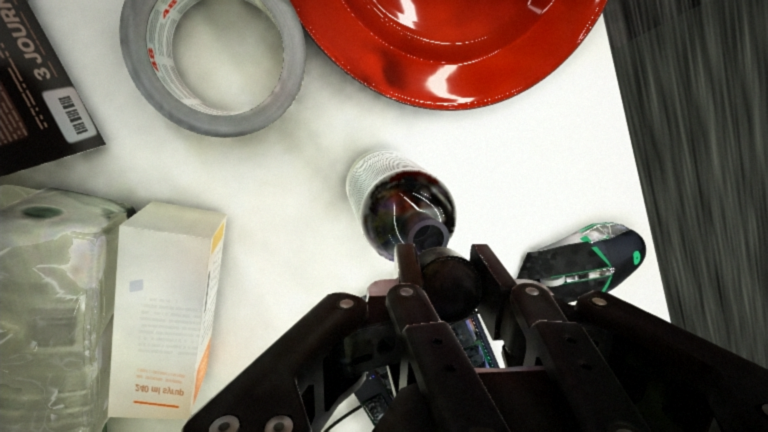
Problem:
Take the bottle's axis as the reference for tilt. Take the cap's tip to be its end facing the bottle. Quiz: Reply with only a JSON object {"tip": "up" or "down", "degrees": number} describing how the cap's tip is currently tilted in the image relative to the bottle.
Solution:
{"tip": "down", "degrees": 12}
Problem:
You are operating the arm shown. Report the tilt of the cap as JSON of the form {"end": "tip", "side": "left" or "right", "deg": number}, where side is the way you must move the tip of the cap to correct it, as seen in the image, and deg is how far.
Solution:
{"end": "tip", "side": "left", "deg": 7}
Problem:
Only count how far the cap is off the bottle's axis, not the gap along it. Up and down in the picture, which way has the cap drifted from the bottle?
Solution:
Down
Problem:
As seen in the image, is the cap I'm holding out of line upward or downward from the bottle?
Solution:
downward
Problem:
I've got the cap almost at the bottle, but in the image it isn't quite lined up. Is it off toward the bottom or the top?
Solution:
bottom
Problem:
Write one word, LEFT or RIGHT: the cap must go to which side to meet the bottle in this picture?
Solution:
RIGHT
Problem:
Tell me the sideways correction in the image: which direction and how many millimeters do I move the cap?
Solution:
Right, 7 mm
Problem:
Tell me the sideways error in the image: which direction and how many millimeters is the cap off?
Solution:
Left, 7 mm
